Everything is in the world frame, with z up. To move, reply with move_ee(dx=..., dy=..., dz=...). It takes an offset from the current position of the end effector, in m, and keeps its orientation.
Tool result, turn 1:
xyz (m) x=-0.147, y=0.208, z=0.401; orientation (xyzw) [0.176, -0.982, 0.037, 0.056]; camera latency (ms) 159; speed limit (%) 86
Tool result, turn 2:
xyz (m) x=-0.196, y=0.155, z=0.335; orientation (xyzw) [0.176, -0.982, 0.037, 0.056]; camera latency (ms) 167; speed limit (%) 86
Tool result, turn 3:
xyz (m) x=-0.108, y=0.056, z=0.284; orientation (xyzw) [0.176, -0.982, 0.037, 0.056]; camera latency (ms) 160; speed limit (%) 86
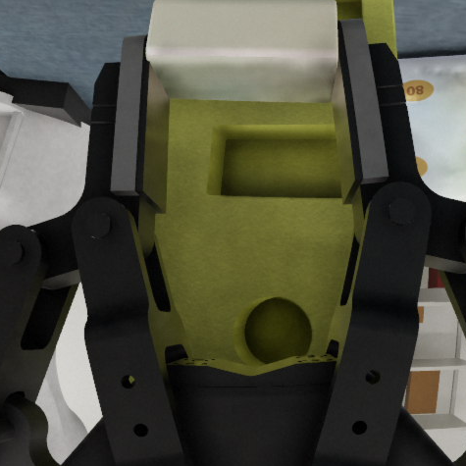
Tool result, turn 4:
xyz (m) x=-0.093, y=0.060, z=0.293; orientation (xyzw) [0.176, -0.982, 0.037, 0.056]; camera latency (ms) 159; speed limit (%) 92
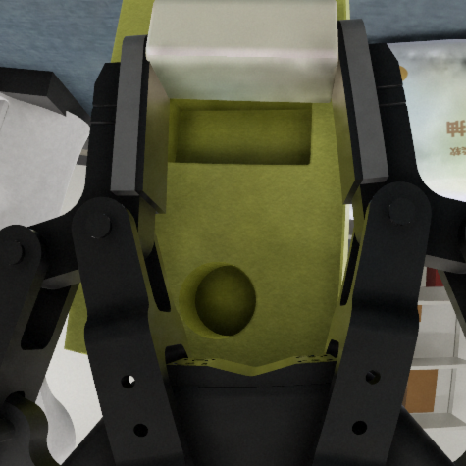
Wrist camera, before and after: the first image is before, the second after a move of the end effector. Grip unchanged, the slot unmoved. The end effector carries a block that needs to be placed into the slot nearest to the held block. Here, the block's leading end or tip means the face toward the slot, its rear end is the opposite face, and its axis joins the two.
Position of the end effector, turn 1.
x=-0.147, y=0.208, z=0.401
